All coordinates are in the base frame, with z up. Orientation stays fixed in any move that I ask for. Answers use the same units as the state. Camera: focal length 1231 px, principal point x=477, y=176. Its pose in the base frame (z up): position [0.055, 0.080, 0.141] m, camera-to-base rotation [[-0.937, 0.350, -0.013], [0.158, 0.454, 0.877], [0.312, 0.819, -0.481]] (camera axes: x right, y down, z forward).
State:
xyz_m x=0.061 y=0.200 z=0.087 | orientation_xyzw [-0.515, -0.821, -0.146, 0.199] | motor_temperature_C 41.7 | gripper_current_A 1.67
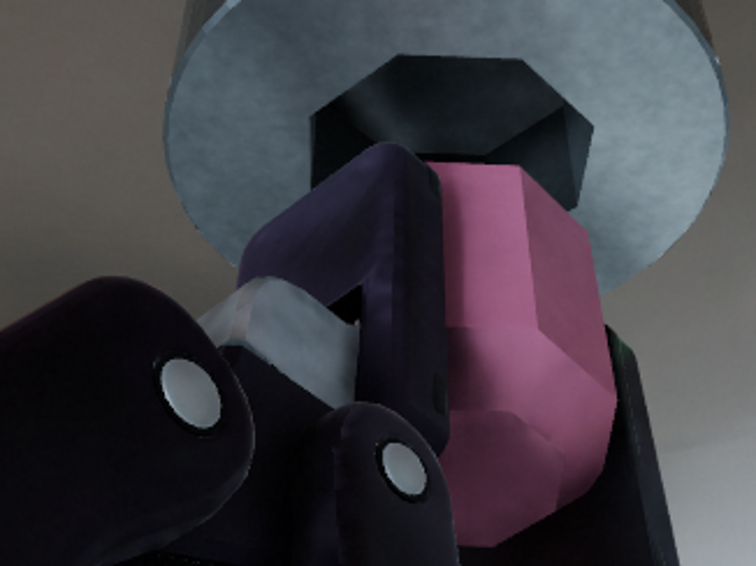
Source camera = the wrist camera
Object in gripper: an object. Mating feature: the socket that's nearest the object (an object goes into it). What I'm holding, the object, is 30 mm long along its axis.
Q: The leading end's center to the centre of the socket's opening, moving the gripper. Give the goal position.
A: x=0.058 y=0.201 z=0.074
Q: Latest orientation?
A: [-0.515, -0.821, -0.146, 0.199]
